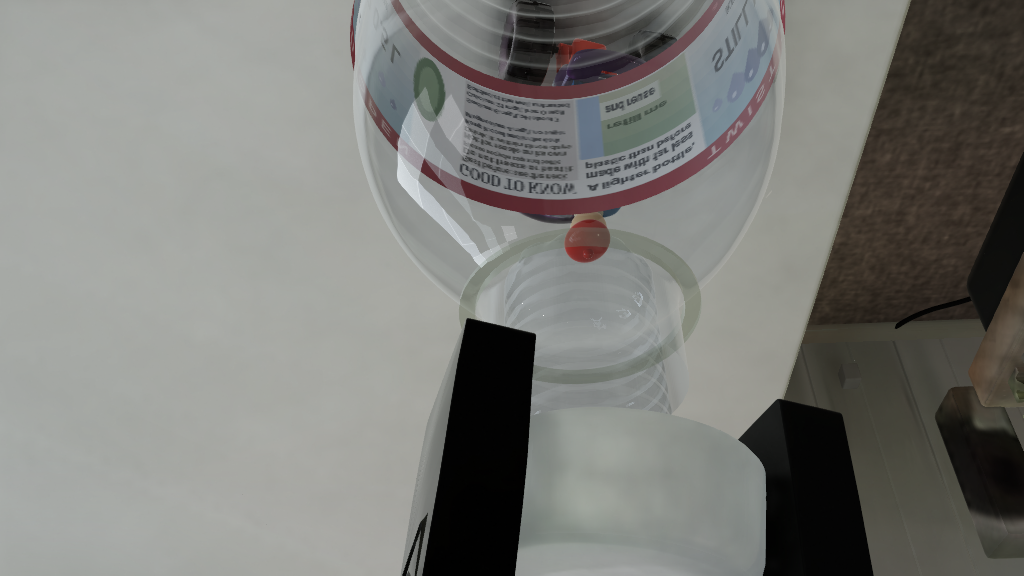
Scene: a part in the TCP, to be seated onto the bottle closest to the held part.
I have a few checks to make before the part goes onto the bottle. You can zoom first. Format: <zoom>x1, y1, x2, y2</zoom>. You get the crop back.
<zoom>390, 106, 860, 576</zoom>
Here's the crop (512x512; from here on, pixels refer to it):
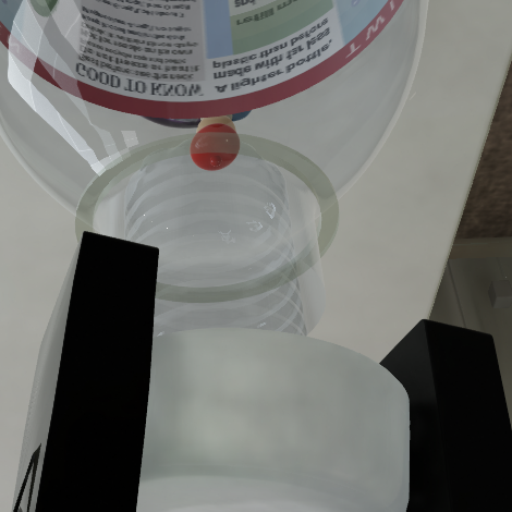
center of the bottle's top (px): (211, 309)
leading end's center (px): (253, 391)
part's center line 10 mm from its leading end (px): (246, 497)
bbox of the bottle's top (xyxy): [99, 239, 327, 366]
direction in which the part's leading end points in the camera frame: [0.13, -0.83, 0.54]
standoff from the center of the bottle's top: 8 mm
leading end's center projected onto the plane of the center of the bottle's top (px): (246, 320)
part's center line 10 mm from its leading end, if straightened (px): (262, 493)

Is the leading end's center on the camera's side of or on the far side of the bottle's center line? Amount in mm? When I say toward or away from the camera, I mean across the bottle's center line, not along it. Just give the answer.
far side, 2 mm

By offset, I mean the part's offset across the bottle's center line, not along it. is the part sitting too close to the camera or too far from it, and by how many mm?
too far from the camera, 2 mm

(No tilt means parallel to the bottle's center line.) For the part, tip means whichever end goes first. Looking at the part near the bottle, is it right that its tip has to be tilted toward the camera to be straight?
No

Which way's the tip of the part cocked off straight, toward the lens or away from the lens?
Toward
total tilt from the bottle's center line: 10.7°
